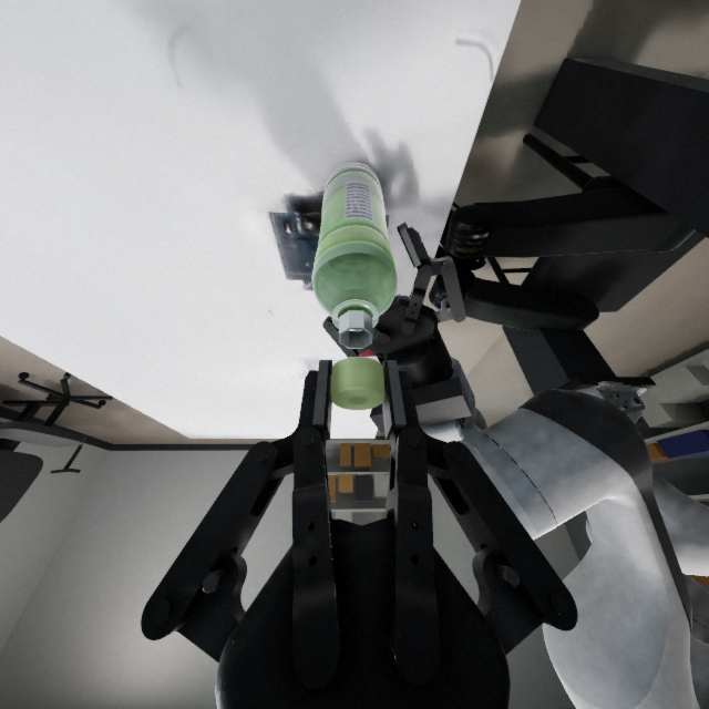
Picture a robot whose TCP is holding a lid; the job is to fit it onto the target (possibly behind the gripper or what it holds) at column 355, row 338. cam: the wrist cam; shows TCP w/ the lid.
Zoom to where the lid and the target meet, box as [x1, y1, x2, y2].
[290, 270, 420, 400]
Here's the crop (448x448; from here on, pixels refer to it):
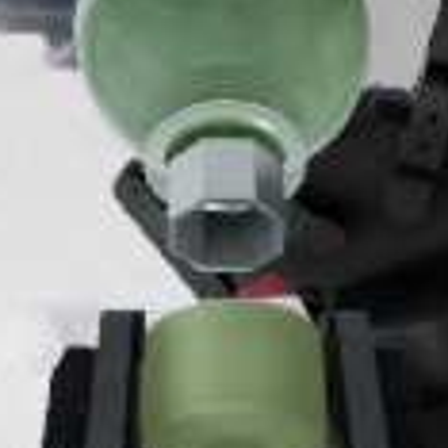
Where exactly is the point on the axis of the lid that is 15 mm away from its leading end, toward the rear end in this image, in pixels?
[233, 432]
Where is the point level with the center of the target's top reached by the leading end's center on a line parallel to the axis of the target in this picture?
[230, 214]
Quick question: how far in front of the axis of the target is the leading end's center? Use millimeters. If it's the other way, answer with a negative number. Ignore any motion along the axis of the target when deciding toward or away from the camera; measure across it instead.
7
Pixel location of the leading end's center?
[232, 348]
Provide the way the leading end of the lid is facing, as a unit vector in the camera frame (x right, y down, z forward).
[0.00, -0.82, 0.57]
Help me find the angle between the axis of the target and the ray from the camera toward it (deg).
51°
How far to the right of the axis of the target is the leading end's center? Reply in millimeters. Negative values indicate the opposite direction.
1
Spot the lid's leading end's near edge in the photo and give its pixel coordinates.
[232, 298]
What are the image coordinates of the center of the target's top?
[226, 237]
